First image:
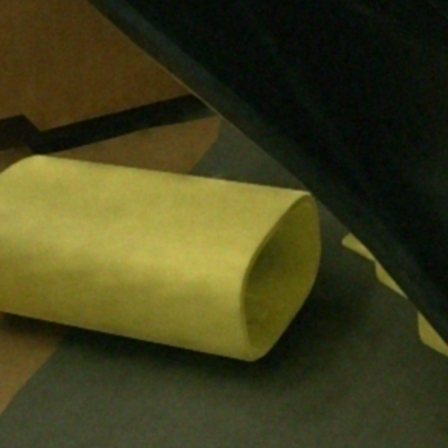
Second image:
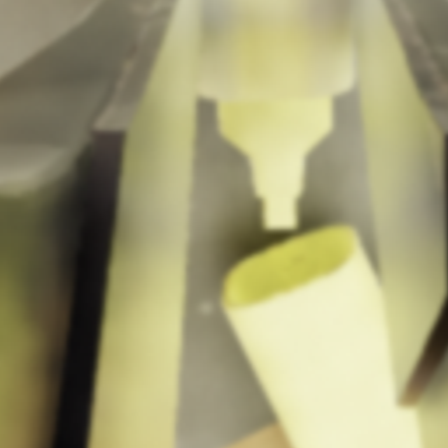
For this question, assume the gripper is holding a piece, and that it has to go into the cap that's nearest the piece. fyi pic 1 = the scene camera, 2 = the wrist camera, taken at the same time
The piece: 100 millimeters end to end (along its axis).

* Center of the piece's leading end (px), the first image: (356, 234)
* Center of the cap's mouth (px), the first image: (283, 274)
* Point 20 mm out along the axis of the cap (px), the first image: (437, 300)
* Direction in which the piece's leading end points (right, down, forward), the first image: [-0.77, -0.31, 0.55]
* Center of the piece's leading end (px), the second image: (280, 226)
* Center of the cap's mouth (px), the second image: (288, 265)
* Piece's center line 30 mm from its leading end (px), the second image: (271, 34)
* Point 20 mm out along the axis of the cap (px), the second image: (237, 158)
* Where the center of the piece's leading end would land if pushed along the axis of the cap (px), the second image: (311, 292)
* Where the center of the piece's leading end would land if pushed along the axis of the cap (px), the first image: (262, 219)
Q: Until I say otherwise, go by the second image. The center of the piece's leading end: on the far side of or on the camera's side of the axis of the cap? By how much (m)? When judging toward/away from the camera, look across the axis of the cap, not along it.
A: Camera's side, 0.0108 m
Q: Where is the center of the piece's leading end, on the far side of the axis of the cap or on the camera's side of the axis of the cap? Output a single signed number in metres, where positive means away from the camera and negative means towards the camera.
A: -0.0108
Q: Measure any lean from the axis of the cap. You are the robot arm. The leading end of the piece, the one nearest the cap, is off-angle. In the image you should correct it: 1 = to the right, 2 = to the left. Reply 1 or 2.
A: 1
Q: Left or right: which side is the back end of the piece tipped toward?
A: Right
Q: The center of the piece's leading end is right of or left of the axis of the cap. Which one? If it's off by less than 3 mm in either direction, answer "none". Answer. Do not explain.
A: none
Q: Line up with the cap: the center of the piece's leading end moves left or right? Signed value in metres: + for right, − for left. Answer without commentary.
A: -0.0015
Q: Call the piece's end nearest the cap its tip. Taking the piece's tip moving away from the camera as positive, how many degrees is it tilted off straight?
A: 4.5°
